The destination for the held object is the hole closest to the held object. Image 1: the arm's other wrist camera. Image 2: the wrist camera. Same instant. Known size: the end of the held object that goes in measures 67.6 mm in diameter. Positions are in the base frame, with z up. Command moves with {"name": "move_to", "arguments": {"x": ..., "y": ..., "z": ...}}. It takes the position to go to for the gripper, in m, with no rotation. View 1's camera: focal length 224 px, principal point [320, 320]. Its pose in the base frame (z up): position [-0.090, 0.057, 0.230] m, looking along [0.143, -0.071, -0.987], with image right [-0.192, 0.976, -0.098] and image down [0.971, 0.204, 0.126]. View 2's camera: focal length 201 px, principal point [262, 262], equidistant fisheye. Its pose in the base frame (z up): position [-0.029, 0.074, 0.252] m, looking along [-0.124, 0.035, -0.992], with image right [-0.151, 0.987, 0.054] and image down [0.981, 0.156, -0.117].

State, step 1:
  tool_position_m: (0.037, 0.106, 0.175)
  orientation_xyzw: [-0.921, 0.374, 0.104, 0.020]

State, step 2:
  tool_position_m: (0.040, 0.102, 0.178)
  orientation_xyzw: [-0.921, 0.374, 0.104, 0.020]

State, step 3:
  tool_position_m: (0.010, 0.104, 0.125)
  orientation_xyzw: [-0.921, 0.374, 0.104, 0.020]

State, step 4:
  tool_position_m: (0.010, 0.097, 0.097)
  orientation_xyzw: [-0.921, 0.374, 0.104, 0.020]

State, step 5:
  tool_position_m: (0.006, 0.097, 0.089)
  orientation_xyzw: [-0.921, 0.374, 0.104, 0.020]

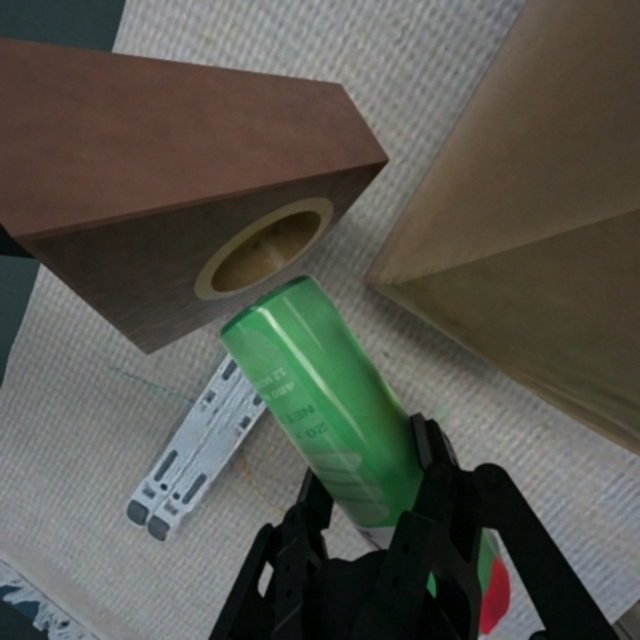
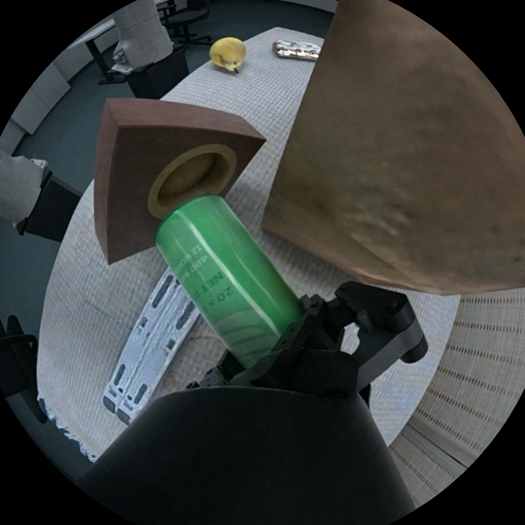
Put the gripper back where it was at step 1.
{"name": "move_to", "arguments": {"x": 0.037, "y": 0.106, "z": 0.175}}
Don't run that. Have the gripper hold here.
{"name": "move_to", "arguments": {"x": 0.006, "y": 0.097, "z": 0.089}}
